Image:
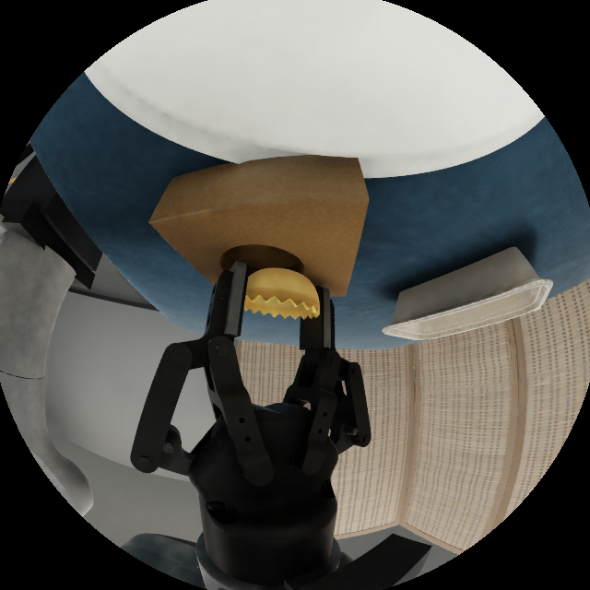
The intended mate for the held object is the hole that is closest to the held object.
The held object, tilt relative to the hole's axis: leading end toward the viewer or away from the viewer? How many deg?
toward, 6.7°

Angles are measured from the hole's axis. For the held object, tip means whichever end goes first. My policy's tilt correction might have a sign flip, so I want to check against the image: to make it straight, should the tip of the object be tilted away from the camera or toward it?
The tip should be tilted away from the camera.

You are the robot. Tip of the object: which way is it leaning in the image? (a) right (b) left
a

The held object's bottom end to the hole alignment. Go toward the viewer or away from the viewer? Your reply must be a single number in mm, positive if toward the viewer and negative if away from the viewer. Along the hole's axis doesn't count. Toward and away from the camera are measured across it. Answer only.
1.5
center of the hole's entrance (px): [261, 268]
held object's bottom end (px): [281, 275]
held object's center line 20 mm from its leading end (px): [277, 309]
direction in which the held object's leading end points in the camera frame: [0.11, -0.96, 0.26]
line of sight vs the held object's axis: 70.3°
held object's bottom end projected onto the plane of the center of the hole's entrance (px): [282, 272]
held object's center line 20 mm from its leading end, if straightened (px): [279, 308]
